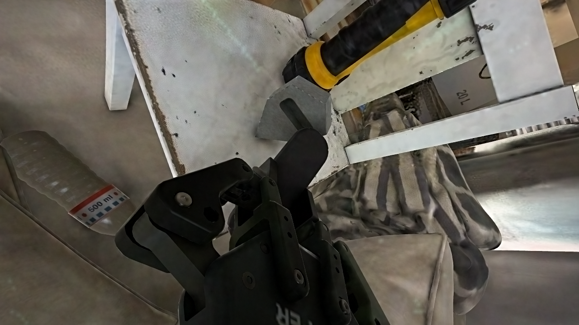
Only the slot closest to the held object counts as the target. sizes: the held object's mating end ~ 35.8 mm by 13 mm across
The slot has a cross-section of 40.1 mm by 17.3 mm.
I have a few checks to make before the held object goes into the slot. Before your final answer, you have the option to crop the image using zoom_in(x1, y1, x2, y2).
zoom_in(250, 70, 410, 230)
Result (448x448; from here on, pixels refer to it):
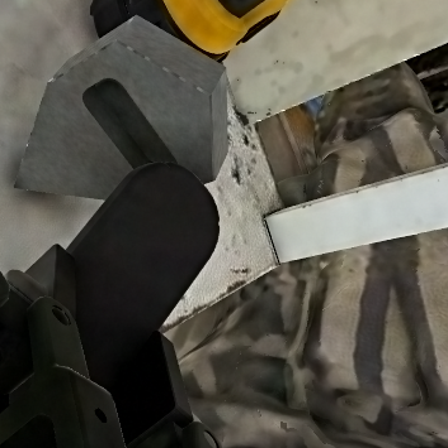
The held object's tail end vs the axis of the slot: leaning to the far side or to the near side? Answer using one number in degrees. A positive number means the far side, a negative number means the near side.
21
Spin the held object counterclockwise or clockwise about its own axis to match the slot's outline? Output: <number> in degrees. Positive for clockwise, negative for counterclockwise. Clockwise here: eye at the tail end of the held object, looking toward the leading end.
3
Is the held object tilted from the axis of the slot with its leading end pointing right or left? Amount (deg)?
right, 8°
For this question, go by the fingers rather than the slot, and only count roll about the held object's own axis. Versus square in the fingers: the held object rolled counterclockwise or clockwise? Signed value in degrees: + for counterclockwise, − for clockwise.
-3
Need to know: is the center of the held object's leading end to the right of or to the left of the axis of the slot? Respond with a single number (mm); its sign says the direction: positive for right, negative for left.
26.5
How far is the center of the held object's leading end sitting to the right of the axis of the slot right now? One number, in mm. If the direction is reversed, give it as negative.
26.5
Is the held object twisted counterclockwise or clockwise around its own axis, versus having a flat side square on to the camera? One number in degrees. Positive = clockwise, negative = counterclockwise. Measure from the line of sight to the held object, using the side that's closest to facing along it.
26
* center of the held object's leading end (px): [194, 182]
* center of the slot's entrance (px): [130, 133]
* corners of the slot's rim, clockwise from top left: [76, 94], [113, 73], [183, 170], [145, 184]
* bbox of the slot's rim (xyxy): [76, 73, 183, 184]
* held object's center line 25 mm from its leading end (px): [151, 239]
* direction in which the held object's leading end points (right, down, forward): [0.59, -0.76, 0.27]
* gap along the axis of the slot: 6.2 mm
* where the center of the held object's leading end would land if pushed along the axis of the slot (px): [200, 171]
